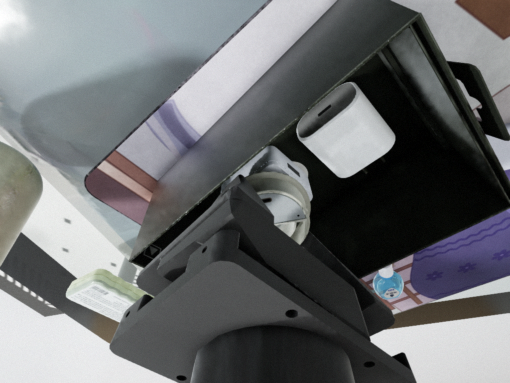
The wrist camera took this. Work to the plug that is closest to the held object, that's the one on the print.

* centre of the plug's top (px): (265, 202)
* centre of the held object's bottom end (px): (267, 209)
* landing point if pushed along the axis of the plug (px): (266, 199)
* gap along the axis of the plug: 10.0 mm
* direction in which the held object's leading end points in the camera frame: [-0.03, -0.48, 0.88]
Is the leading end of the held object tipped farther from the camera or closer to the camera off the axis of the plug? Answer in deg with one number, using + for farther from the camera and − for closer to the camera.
12
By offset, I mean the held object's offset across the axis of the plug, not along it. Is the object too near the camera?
Yes
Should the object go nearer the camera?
No
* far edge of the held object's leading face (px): (270, 243)
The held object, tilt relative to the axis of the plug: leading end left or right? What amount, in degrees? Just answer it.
left, 1°
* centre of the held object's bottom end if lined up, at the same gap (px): (266, 212)
